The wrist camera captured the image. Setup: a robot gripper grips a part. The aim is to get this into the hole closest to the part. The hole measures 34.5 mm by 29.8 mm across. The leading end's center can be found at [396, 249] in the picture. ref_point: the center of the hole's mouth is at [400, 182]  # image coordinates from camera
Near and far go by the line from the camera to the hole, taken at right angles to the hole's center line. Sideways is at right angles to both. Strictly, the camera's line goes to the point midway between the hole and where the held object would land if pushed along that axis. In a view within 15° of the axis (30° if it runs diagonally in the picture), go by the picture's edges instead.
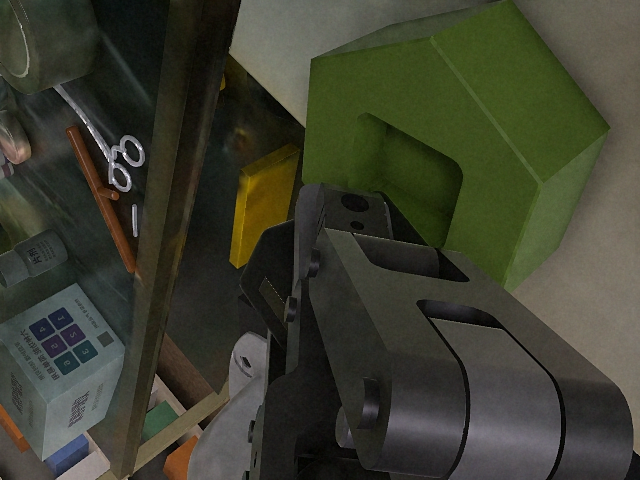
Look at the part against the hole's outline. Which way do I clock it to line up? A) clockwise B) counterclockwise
B

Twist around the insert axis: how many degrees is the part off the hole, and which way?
16°, clockwise

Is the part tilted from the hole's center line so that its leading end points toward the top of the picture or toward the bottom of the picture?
down

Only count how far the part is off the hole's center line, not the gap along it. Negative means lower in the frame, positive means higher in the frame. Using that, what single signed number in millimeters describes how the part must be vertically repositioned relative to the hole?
+14.2 mm

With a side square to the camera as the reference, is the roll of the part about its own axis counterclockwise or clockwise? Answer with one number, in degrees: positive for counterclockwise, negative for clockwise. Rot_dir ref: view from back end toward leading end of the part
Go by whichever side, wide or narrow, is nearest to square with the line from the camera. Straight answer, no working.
21

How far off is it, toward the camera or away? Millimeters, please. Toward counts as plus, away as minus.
-9.3 mm

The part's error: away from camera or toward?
Away from the camera.

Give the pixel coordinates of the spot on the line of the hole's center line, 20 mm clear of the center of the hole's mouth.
[351, 214]

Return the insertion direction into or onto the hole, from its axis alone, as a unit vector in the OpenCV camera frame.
[0.68, -0.45, 0.57]

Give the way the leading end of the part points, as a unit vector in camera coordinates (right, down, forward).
[0.74, -0.29, 0.61]

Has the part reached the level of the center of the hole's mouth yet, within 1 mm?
no

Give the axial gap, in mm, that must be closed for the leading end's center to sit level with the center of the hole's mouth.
6.8 mm

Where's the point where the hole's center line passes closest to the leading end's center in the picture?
[384, 192]

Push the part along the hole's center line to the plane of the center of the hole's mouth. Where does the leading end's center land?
[412, 238]
